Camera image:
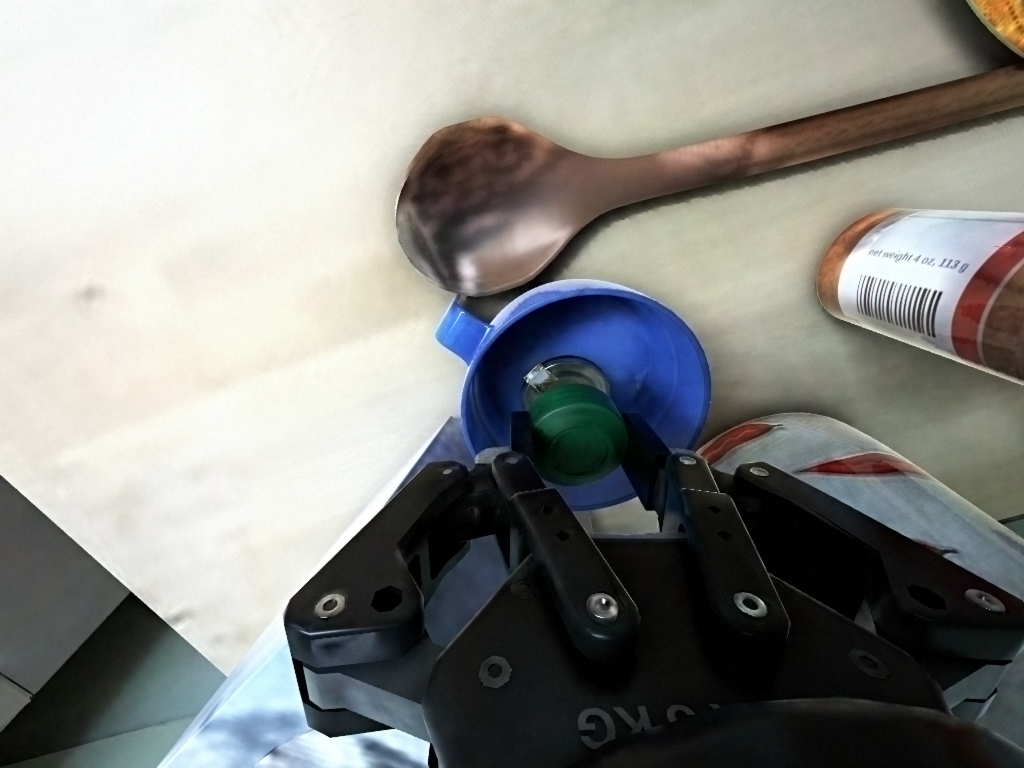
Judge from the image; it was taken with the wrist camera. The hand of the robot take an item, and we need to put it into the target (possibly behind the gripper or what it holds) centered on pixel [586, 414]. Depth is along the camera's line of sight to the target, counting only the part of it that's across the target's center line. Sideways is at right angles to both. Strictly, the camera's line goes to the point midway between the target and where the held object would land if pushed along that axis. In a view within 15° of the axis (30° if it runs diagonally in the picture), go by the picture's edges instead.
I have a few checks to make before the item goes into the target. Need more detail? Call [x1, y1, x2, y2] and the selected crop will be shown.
[300, 110, 810, 620]
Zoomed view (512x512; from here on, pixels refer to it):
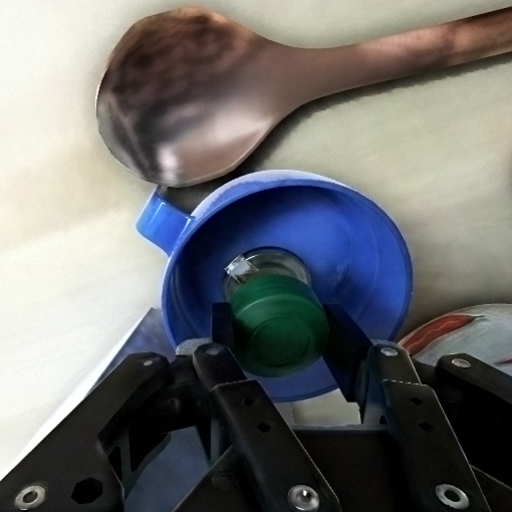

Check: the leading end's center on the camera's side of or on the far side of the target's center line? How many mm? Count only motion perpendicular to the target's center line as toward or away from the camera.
0.1 mm to the far side

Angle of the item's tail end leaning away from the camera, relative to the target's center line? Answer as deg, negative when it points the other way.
+4

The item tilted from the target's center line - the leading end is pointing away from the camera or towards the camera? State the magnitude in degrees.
4° towards

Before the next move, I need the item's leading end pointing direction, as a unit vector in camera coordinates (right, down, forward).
[-0.03, -0.49, 0.87]

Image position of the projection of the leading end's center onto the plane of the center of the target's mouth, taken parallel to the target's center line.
(270, 312)

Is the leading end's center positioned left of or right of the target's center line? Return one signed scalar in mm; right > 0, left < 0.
-7.7

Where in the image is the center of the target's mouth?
(287, 305)

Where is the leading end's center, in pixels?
(272, 315)

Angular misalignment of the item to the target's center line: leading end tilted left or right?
Right

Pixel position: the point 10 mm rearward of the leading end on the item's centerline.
(275, 330)

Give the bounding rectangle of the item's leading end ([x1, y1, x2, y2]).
[224, 274, 319, 352]

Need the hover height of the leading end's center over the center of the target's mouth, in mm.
2.8
